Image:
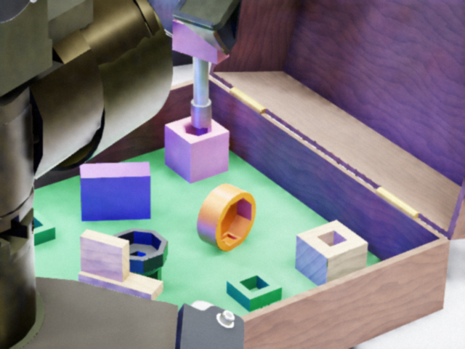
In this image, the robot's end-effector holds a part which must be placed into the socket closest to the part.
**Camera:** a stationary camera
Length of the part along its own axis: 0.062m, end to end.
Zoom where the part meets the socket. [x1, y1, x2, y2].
[150, 40, 250, 140]
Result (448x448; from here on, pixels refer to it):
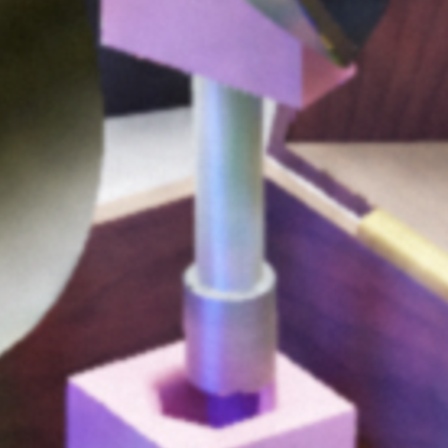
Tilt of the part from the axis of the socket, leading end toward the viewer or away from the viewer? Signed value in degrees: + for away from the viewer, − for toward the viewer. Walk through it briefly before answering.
Leading end at (230, 373)
50 mm back along its center line: (227, 15)
If it were straight, that would be at (235, 12)
The difference has a component of 3.3 px toward the viewer
At about 3.67 px/mm, that's 3.3 / 3.67 = 0.9 mm
Its top leans asin(0.9 / 50) = 1° that way, so its leading end points away from the viewer
Final answer: 1
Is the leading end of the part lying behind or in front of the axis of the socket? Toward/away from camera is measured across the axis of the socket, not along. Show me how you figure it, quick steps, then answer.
Leading end at (230, 373), socket at (211, 392)
Gap along the axis ≈ 1.0 mm
Pushed straight in, it lands at (230, 380)
Its miss has a component of 11.6 px away from the viewer
Scale that way ≈ 3.91 px/mm
Offset = 11.6 / 3.91 = 3.0 mm
Final answer: behind
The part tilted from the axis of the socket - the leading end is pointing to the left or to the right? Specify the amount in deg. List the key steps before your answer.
Leading end at (230, 373)
50 mm back along its center line: (227, 15)
If it were straight, that would be at (235, 12)
The difference has a component of 8.5 px to the left
At about 8.25 px/mm, that's 8.5 / 8.25 = 1.0 mm
Its top leans asin(1.0 / 50) = 1° that way, so its leading end points to the right
Final answer: 1 degree right
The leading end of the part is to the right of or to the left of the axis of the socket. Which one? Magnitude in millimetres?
2.4 mm right
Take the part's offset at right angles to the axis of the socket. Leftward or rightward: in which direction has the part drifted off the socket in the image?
Rightward
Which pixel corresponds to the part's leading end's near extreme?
(230, 396)
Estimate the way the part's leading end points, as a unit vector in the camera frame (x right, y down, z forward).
[0.00, 0.85, 0.52]
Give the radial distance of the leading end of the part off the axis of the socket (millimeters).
3.8
